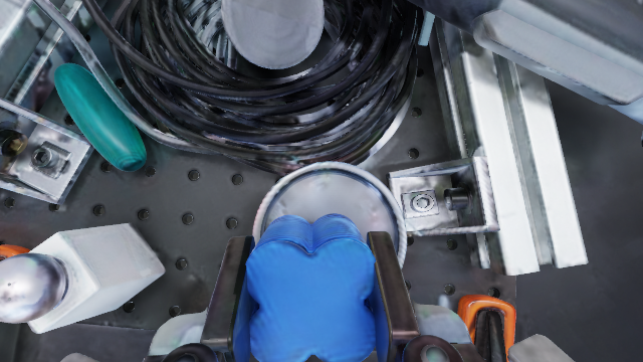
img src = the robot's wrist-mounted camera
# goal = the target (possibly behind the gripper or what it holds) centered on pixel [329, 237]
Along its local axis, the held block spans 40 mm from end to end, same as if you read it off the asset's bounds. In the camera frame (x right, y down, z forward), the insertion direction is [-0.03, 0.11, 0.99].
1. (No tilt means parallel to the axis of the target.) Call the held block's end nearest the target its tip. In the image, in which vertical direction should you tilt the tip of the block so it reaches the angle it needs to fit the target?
Down

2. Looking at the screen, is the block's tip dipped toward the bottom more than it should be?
No

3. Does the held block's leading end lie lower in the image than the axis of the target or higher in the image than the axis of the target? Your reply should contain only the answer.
lower

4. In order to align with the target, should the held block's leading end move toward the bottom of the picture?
no

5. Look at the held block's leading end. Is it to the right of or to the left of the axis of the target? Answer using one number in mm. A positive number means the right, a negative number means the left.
-7.2

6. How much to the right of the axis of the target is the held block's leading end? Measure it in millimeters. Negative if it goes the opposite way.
-7.2
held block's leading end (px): [312, 260]
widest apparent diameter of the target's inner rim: 140 px
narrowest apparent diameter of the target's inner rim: 137 px
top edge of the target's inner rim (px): [329, 169]
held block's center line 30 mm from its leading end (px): [312, 290]
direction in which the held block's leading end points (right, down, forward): [-0.02, -0.07, 1.00]
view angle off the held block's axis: 17 degrees
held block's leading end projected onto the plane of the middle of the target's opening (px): [312, 258]
